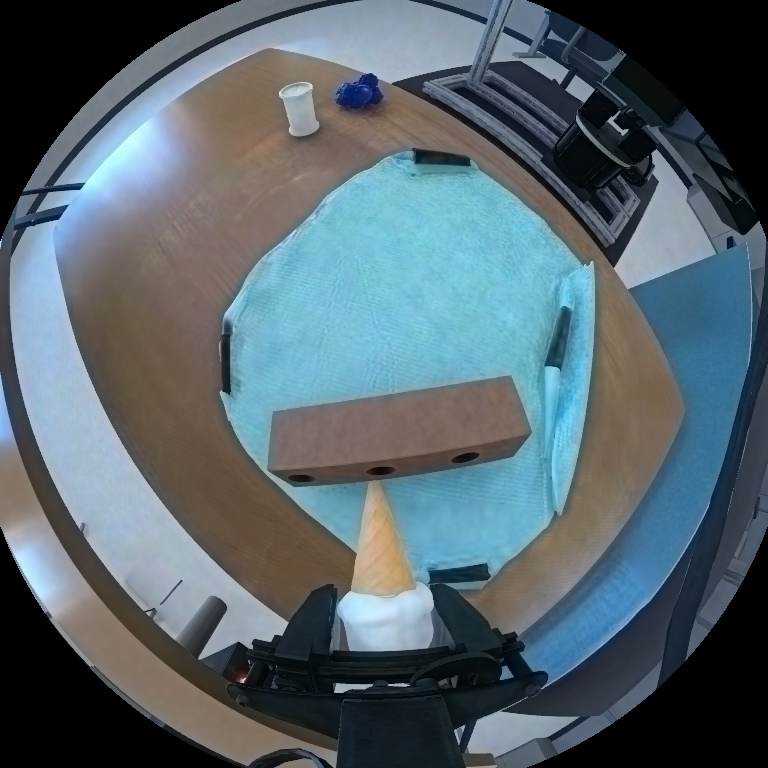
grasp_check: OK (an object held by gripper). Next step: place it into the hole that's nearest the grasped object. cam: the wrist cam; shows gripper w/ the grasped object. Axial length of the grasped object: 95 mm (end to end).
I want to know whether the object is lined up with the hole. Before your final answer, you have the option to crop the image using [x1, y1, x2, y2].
[290, 450, 450, 610]
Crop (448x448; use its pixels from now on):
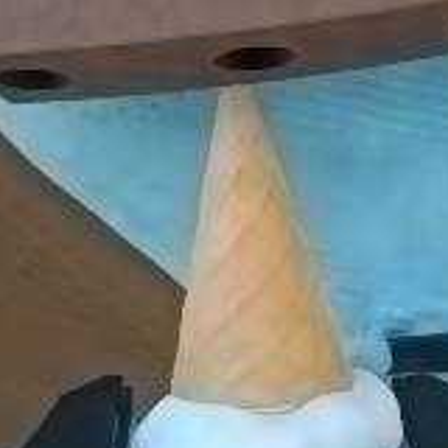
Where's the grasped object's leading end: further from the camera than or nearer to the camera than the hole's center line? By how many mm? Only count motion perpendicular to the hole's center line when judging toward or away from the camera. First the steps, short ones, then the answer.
Leading end at (235, 85), hole at (255, 59)
Gap along the axis ≈ 4.0 mm
Pushed straight in, it lands at (233, 63)
Its miss has a component of 2.8 px further from the camera
Scale that way ≈ 1.66 px/mm
Offset = 2.8 / 1.66 = 1.7 mm
Final answer: further, 1.7 mm
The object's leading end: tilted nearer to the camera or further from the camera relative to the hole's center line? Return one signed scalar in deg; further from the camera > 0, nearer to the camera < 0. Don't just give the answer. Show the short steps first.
If it were straight, the object would be seen about 75° from end-on
It's seen about 77° from end-on
Its rear end leans 77 - 75 = 2° further from the camera, so its leading end points nearer to the camera
Final answer: -2
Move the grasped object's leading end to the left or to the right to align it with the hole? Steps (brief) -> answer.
Leading end at (235, 85), hole at (255, 59)
Gap along the axis ≈ 4.0 mm
Pushed straight in, it lands at (233, 63)
Its miss has a component of 22.0 px to the left
Scale that way ≈ 5.78 px/mm
Offset = 22.0 / 5.78 = 3.8 mm
Final answer: right
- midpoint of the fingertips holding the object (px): (261, 441)
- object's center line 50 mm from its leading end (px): (261, 373)
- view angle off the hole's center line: 73°
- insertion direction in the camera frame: [-0.09, -0.82, 0.57]
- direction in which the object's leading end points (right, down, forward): [-0.09, -0.84, 0.54]
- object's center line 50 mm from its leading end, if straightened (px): (261, 374)
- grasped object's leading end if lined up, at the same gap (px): (257, 80)
